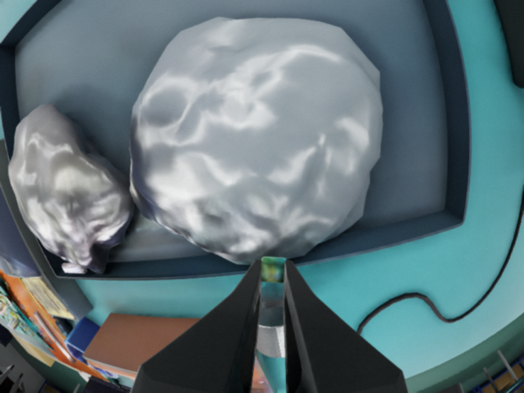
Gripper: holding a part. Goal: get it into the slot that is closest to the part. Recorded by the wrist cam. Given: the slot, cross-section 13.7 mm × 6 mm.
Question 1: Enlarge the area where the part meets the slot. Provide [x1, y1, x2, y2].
[230, 250, 330, 350]
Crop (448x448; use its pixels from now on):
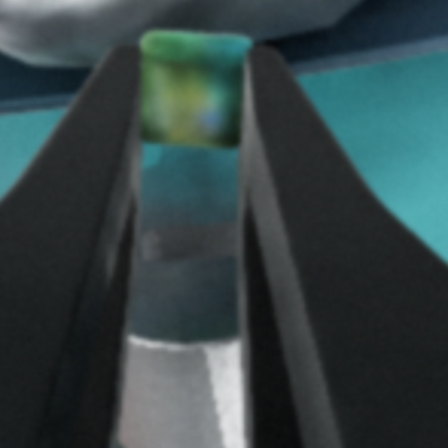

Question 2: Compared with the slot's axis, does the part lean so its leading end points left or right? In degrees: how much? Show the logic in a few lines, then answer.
Leading end at (189, 139)
10 mm back along its center line: (196, 67)
If it were straight, that would be at (177, 67)
The difference has a component of 18.5 px right
At about 9.66 px/mm, that's 18.5 / 9.66 = 1.9 mm
Its rear end leans asin(1.9 / 10) = 11° that way, so its leading end points left
=> Left, 11°

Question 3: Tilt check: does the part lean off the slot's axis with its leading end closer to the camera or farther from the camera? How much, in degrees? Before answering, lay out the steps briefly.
If it were straight, the part would be seen about 50° from end-on
It's seen about 49° from end-on
Its rear end leans 50 - 49 = 1° closer to the camera, so its leading end points farther from the camera
=> Farther, 1°

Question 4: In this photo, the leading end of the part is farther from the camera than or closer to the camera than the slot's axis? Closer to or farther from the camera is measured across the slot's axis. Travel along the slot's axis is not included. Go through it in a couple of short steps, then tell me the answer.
Leading end at (189, 139), slot at (196, 241)
Gap along the axis ≈ 20.4 mm
Pushed straight in, it lands at (210, 263)
Its miss has a component of 23.4 px closer to the camera
Scale that way ≈ 5.76 px/mm
Offset = 23.4 / 5.76 = 4.1 mm
=> Closer

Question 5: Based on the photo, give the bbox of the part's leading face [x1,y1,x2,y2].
[134, 124, 244, 154]

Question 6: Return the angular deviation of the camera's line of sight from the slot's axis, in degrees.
44°

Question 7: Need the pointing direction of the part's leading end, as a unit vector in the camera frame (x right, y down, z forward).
[-0.04, 0.94, 0.34]

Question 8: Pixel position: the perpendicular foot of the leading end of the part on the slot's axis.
(174, 118)

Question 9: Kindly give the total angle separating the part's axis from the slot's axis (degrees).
11°
